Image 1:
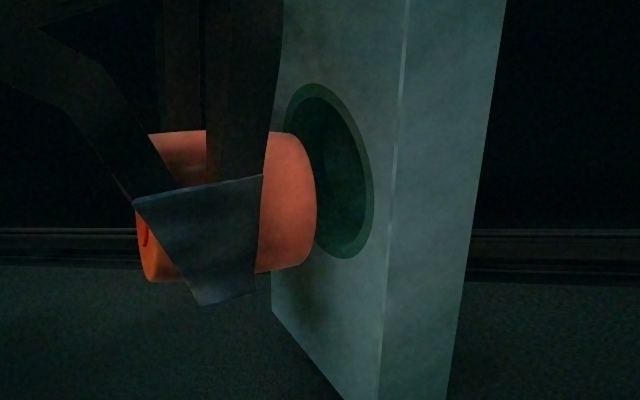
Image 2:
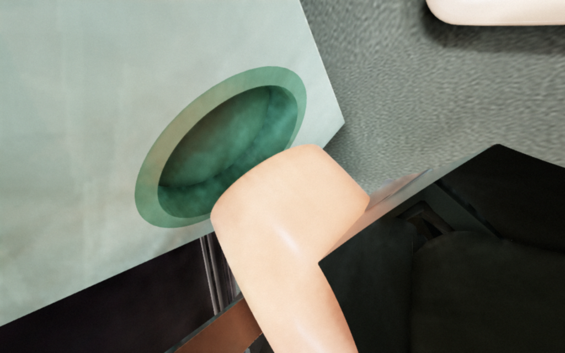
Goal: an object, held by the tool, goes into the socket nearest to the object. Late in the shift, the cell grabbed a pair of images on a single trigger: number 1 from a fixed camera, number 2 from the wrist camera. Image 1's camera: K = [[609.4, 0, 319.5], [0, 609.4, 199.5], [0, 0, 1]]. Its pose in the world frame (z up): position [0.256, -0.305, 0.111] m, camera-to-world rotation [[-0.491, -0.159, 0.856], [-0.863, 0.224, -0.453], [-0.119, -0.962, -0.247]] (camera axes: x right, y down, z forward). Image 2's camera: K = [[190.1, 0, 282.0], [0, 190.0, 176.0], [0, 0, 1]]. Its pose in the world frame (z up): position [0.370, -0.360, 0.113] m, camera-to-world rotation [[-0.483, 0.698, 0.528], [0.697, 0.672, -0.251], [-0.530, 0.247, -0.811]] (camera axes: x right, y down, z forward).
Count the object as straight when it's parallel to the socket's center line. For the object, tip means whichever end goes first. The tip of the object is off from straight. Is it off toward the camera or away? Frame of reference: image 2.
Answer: away

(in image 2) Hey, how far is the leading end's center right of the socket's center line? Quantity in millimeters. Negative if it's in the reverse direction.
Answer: 0

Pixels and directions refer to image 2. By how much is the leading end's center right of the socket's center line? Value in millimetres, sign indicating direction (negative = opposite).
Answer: 0

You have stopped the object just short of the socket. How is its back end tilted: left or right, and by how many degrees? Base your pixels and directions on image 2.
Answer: Left, 10°

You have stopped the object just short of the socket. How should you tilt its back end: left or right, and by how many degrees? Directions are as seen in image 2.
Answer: Right, 10°

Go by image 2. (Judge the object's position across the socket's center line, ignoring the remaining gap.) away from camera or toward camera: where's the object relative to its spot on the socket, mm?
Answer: away from camera, 8 mm
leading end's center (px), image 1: (292, 199)
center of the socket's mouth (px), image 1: (323, 173)
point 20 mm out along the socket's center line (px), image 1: (256, 188)
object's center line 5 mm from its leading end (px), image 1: (274, 200)
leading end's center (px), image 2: (270, 187)
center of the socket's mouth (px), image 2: (242, 161)
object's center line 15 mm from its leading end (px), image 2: (300, 231)
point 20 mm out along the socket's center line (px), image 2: (296, 216)
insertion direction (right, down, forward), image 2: [-0.70, -0.67, 0.25]
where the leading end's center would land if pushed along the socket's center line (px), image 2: (251, 168)
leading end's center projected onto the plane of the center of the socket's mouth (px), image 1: (317, 192)

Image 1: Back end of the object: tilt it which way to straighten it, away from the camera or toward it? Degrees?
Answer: Toward the camera, 4°

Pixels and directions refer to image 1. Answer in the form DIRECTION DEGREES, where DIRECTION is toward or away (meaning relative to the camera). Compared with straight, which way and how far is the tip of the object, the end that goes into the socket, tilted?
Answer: toward 4

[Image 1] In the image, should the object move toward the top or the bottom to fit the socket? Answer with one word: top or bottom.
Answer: top
